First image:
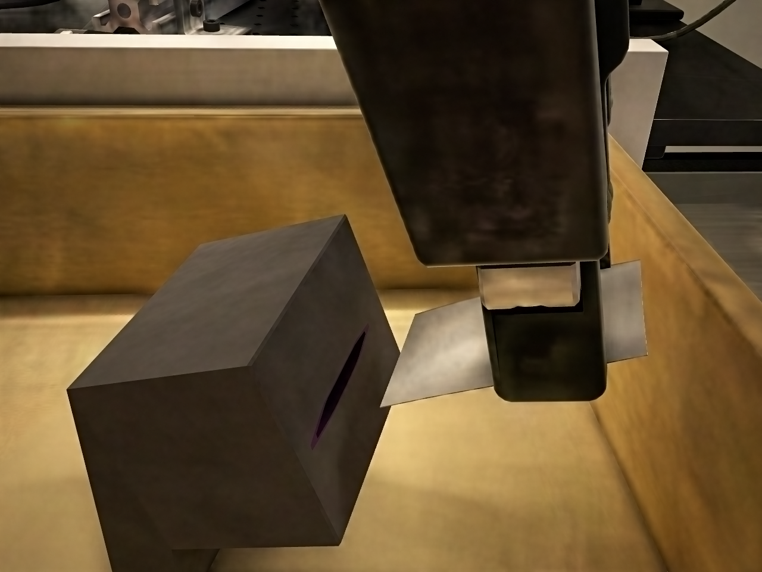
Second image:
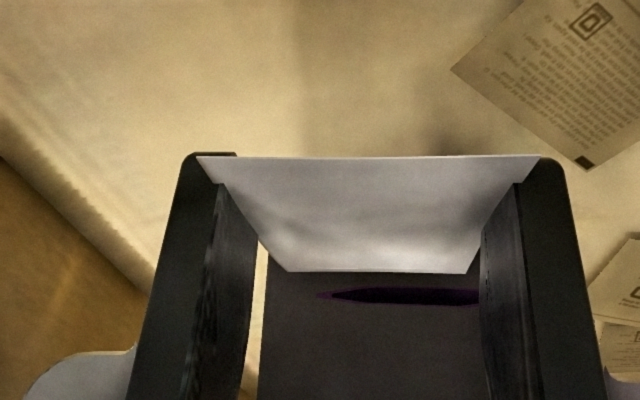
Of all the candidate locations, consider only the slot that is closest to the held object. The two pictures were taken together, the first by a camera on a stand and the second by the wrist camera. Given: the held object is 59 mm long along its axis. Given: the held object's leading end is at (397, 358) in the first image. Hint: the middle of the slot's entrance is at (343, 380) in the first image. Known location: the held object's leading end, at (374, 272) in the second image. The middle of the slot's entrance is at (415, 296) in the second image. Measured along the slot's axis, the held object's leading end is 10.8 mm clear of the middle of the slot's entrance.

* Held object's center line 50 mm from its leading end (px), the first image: (603, 309)
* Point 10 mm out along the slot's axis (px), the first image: (381, 375)
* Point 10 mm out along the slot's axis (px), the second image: (419, 283)
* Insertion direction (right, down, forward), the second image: [0.09, 0.43, 0.90]
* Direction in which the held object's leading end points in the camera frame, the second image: [0.13, 0.34, 0.93]
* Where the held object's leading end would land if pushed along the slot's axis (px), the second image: (374, 286)
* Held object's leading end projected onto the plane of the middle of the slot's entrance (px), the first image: (357, 363)
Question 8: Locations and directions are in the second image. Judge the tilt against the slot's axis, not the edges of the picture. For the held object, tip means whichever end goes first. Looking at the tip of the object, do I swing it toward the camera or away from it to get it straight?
Toward
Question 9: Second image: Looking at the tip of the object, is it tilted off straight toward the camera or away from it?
Away
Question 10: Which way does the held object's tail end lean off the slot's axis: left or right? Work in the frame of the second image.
Left
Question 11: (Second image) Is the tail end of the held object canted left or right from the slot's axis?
Left
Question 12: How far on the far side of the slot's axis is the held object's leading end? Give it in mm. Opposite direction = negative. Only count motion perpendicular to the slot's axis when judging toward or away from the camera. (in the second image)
0.6
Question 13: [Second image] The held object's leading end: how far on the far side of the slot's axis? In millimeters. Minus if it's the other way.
0.6
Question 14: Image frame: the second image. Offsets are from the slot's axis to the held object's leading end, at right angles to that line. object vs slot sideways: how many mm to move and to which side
9.6 mm, right
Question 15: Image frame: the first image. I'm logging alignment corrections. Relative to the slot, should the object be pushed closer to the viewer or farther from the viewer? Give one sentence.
It should be pushed closer to the viewer.
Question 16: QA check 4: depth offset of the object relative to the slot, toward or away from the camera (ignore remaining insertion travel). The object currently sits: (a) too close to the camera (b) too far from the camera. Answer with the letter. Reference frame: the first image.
b
